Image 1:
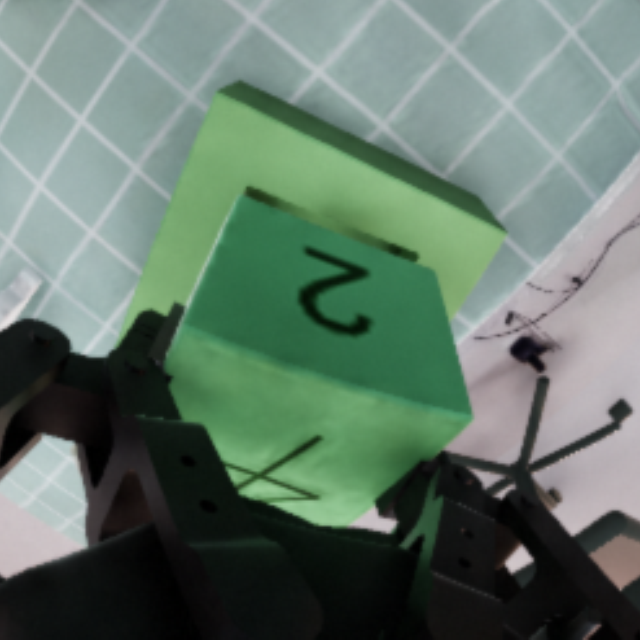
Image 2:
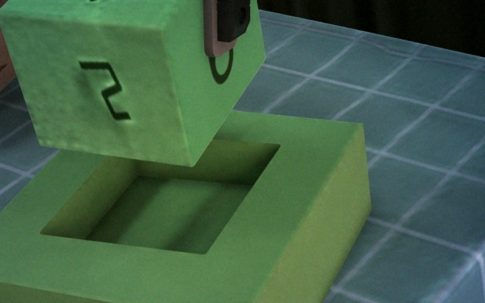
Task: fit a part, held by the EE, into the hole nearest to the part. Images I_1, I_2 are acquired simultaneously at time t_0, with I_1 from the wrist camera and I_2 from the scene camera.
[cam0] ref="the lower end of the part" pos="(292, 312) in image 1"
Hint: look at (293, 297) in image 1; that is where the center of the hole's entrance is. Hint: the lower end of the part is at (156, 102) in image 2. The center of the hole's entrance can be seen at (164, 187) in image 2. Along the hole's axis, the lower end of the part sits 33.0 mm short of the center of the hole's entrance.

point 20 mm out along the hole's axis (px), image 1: (289, 323)
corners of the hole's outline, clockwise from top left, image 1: (251, 176), (420, 255), (329, 393), (180, 330)
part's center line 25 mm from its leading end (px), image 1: (285, 362)
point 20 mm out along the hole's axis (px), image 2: (155, 147)
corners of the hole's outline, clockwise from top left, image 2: (131, 128), (281, 145), (202, 259), (38, 233)
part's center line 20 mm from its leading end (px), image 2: (146, 62)
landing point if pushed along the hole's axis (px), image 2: (170, 169)
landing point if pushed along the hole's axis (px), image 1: (299, 269)
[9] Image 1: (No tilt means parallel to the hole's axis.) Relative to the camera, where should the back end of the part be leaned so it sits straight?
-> Toward the camera
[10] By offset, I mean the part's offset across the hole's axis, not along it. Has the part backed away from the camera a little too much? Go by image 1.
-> No
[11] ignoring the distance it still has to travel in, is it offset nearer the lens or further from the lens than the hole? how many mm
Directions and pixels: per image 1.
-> nearer the lens, 14 mm
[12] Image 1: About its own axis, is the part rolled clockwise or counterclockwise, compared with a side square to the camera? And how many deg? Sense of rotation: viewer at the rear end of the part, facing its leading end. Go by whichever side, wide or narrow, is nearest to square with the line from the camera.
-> 19 degrees clockwise
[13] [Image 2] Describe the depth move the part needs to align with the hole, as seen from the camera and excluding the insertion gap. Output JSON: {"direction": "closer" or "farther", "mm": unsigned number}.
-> {"direction": "closer", "mm": 13}
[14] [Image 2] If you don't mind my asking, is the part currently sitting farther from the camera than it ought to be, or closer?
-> farther
